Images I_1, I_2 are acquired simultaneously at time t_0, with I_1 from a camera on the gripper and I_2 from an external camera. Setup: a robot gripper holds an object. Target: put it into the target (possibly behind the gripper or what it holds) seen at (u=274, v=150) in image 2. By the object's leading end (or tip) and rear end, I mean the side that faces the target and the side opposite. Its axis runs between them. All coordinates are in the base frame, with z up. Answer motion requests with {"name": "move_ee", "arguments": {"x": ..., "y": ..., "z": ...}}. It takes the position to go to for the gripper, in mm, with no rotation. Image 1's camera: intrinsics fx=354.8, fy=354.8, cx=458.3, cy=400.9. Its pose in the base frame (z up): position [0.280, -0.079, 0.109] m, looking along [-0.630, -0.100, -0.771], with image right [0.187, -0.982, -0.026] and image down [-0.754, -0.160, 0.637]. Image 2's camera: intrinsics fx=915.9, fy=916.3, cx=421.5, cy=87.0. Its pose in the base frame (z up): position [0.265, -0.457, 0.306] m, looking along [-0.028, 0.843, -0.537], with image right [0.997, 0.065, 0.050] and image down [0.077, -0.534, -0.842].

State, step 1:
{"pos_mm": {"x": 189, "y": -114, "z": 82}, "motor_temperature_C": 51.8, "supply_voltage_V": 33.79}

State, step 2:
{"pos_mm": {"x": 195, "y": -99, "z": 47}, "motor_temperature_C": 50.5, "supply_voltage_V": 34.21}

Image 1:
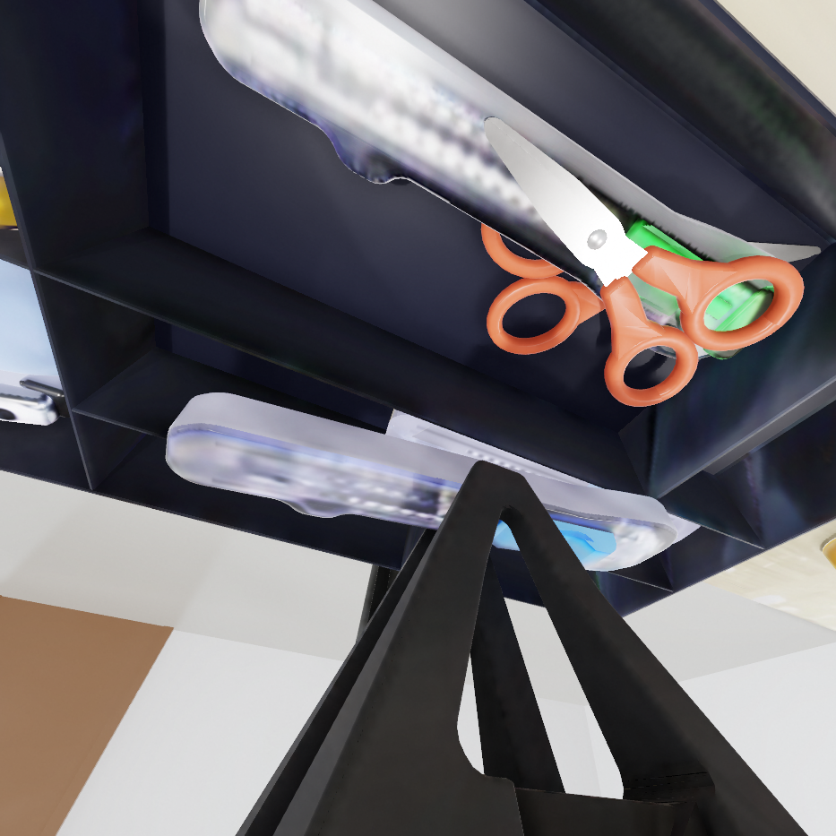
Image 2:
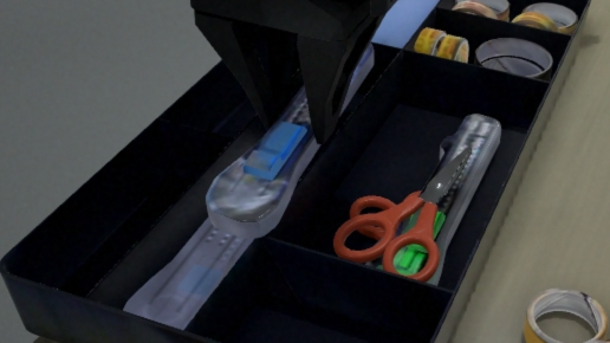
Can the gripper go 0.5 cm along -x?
{"name": "move_ee", "arguments": {"x": 190, "y": -99, "z": 47}}

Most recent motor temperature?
50.5 C
